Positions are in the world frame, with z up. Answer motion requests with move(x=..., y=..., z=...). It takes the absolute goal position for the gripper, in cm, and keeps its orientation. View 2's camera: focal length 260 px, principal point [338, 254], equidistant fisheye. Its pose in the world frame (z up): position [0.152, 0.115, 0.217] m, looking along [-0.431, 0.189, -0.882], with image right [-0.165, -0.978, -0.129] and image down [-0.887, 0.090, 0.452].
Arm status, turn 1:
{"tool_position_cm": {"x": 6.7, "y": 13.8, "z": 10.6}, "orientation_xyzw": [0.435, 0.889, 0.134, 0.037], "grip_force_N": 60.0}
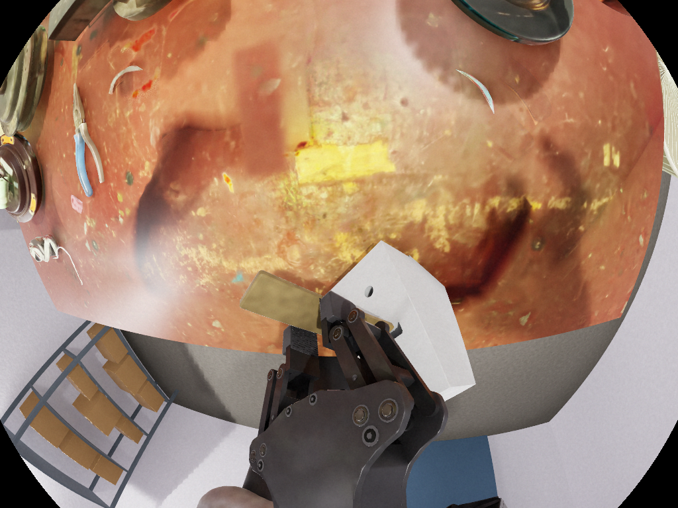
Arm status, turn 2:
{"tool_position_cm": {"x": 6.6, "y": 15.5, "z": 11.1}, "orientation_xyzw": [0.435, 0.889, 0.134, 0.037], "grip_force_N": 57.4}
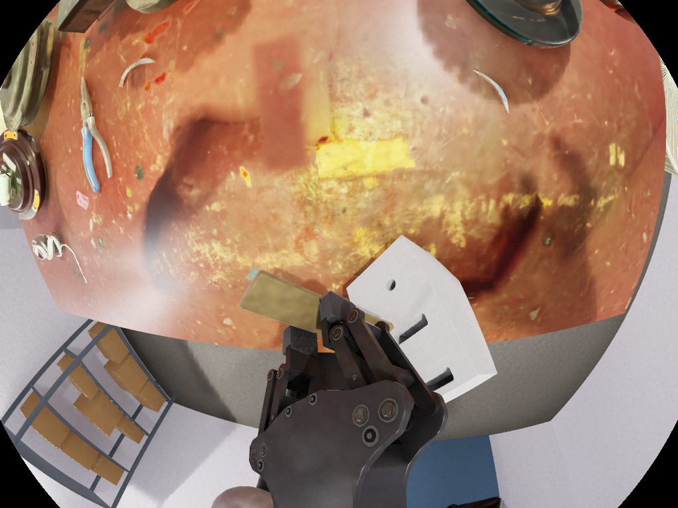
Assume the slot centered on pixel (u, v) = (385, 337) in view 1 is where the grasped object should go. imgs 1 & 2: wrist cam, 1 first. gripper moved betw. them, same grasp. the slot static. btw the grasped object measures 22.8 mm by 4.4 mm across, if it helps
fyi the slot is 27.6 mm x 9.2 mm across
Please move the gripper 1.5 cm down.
move(x=6.6, y=15.5, z=9.6)
